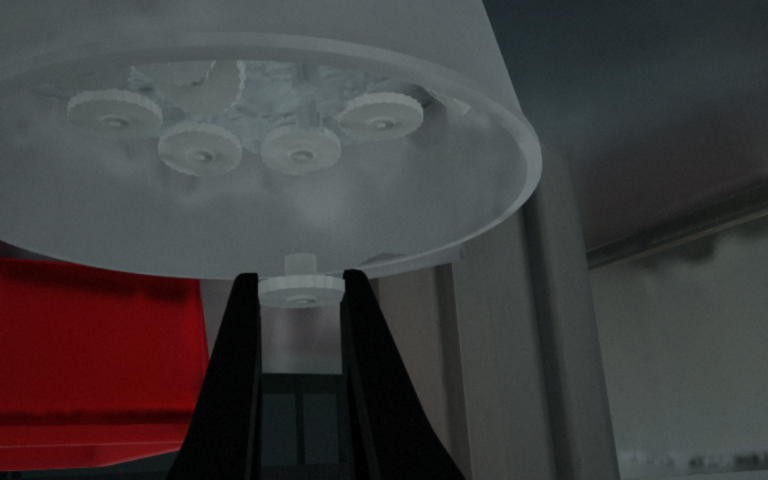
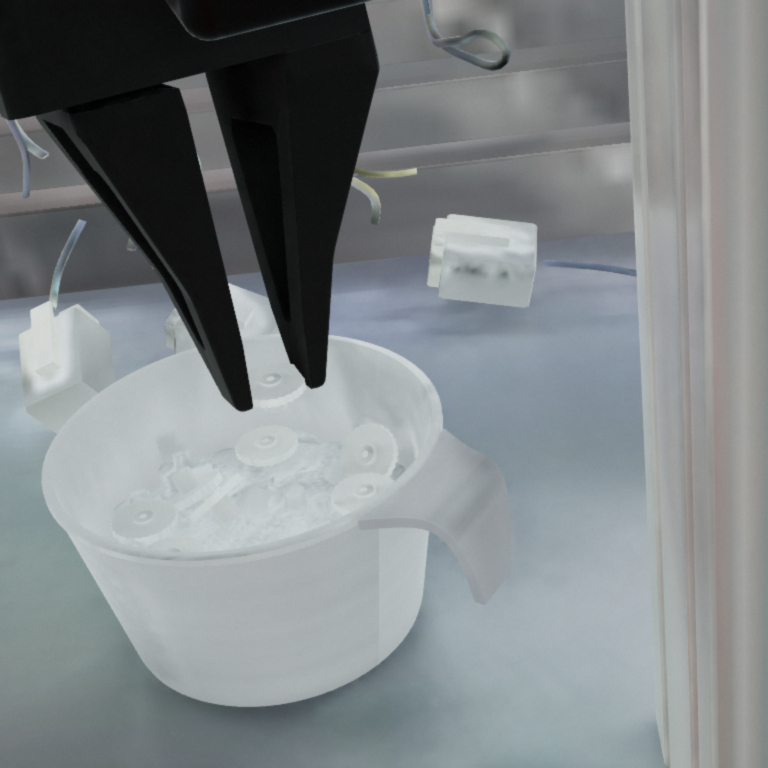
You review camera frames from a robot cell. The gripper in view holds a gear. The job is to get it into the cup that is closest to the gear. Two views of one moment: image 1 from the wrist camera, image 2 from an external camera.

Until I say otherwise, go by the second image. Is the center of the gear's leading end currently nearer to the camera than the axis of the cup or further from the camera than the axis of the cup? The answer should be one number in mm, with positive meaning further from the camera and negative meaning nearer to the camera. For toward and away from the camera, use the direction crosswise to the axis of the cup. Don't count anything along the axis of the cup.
-4
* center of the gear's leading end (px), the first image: [300, 257]
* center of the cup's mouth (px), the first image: [251, 205]
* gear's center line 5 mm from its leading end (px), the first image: [301, 286]
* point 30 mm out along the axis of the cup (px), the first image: [253, 392]
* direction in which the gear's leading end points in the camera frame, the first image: [-0.06, -0.96, 0.28]
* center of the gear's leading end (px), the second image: [275, 406]
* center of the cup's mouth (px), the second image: [241, 432]
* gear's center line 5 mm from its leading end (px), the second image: [272, 388]
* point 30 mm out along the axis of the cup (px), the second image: [217, 319]
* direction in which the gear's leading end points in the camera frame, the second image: [0.12, 0.84, 0.53]
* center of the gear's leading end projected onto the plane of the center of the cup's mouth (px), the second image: [281, 433]
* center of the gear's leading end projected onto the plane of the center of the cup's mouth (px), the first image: [299, 216]
